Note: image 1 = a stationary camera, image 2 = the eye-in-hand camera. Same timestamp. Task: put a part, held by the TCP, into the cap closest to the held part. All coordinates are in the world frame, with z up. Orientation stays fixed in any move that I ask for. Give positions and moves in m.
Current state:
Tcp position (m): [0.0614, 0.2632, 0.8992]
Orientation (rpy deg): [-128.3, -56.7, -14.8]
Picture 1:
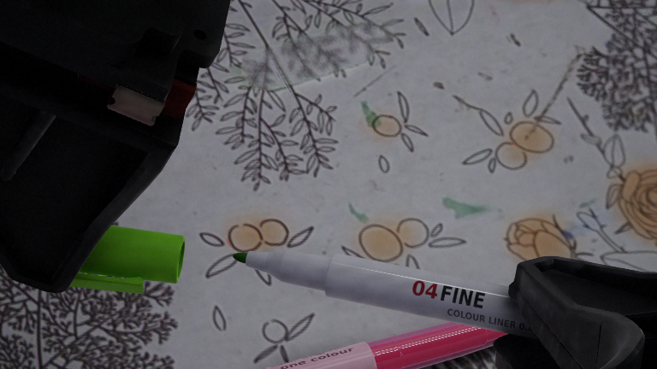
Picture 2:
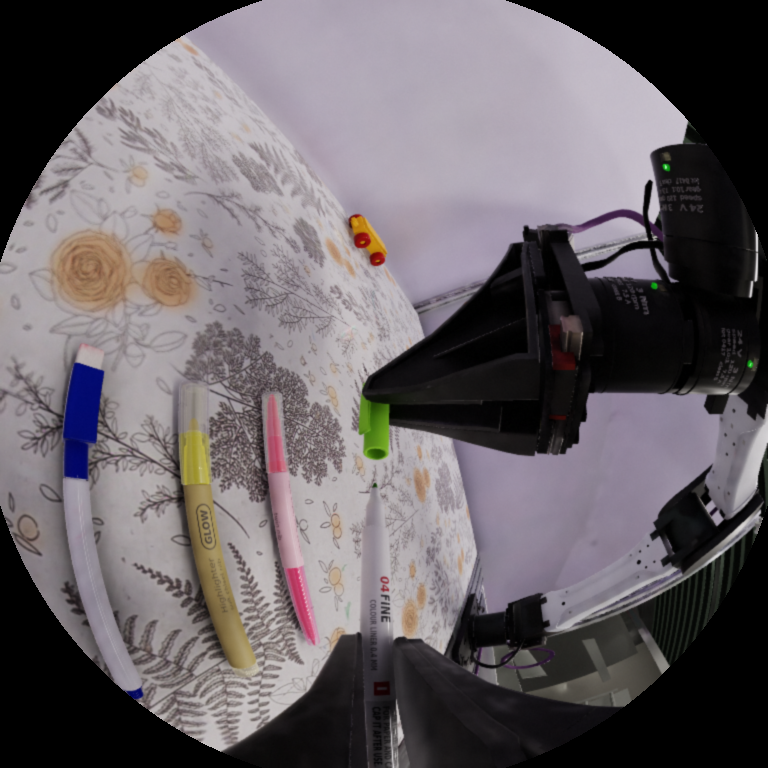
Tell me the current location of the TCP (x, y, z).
[0.0614, 0.2632, 0.8992]
